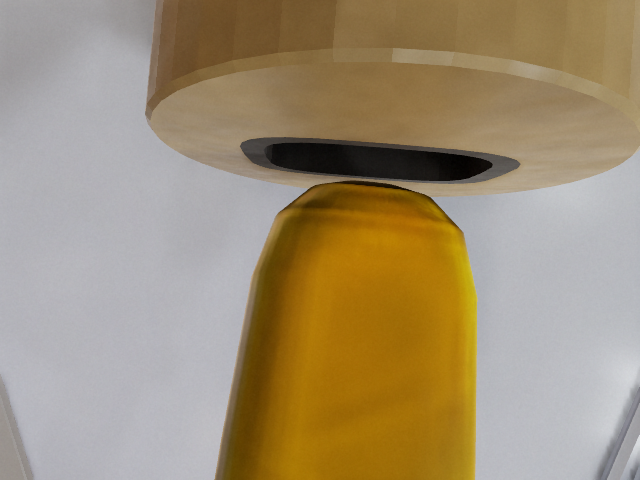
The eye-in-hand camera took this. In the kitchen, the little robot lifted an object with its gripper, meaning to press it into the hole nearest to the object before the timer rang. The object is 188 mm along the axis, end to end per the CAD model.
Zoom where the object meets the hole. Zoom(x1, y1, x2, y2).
zoom(210, 90, 600, 480)
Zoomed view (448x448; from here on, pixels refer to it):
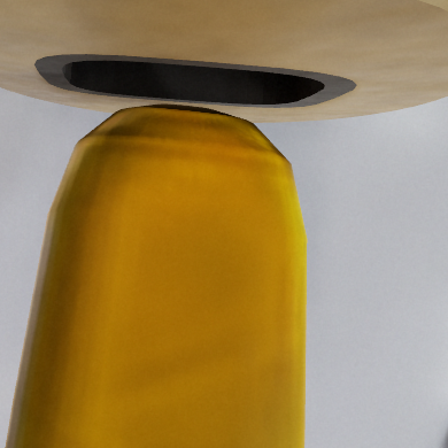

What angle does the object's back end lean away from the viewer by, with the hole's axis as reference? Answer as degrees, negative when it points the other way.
-15

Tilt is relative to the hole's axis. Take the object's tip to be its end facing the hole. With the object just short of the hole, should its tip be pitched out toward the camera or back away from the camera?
Out toward the camera

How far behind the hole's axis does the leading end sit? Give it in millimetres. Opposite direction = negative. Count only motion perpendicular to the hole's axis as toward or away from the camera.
0
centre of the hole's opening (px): [187, 85]
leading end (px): [185, 113]
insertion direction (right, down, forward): [0.08, -1.00, 0.02]
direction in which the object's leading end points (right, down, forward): [0.12, -0.95, 0.28]
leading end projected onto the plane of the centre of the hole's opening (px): [187, 86]
